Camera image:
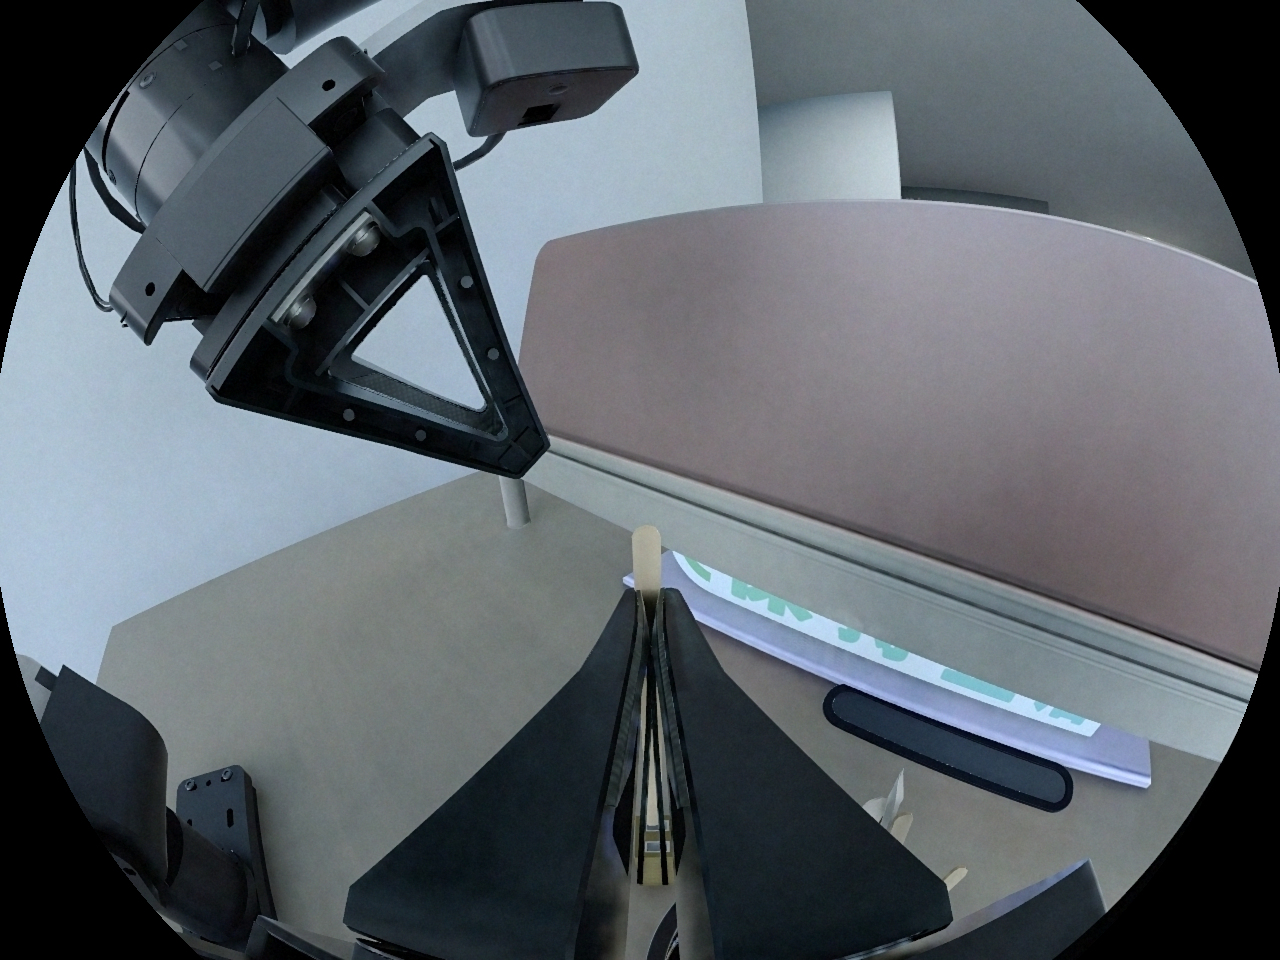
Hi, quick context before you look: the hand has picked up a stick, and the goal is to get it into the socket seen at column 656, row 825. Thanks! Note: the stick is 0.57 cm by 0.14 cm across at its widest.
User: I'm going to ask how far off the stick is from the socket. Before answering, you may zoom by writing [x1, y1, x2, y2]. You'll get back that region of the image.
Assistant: [610, 780, 710, 880]
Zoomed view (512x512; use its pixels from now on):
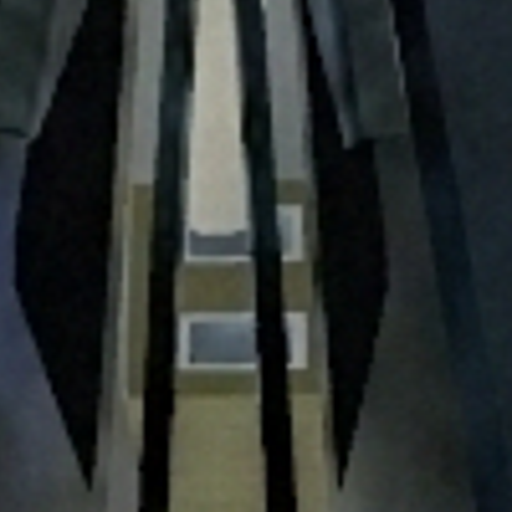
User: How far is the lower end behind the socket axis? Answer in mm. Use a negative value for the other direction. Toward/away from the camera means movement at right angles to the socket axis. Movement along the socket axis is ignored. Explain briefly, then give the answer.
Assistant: Lower end at (225, 226), socket at (239, 234)
Gap along the axis ≈ 17.2 mm
Pushed straight in, it lands at (228, 293)
Its miss has a component of 58.6 px toward the viewer
Scale that way ≈ 9.93 px/mm
Offset = 58.6 / 9.93 = 5.9 mm
Answer: -5.9
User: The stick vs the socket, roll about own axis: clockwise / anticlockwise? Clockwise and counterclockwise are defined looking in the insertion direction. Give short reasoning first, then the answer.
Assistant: Across its lower end, its midline runs from (195, 230) to (255, 221)
Matched to the socket, that would run from (194, 226) to (256, 225)
So it's rolled about 8° anticlockwise
Answer: Anticlockwise
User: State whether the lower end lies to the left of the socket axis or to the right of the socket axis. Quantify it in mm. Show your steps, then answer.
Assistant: Lower end at (225, 226), socket at (239, 234)
Gap along the axis ≈ 17.2 mm
Pushed straight in, it lands at (228, 293)
Its miss has a component of 13.3 px to the left
Scale that way ≈ 11.79 px/mm
Offset = 13.3 / 11.79 = 1.1 mm
Answer: Left, 1.1 mm
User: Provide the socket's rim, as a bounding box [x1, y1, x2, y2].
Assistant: [188, 211, 291, 257]
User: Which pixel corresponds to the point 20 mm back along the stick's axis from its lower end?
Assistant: (223, 126)
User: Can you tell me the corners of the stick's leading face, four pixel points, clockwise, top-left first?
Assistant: (193, 222), (254, 214), (257, 229), (196, 237)
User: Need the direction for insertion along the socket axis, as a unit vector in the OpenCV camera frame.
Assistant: [0.04, 0.91, 0.41]
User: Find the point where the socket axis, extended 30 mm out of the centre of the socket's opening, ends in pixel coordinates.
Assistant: (235, 101)
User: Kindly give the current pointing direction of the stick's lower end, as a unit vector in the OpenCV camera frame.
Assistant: [0.03, 0.92, 0.39]
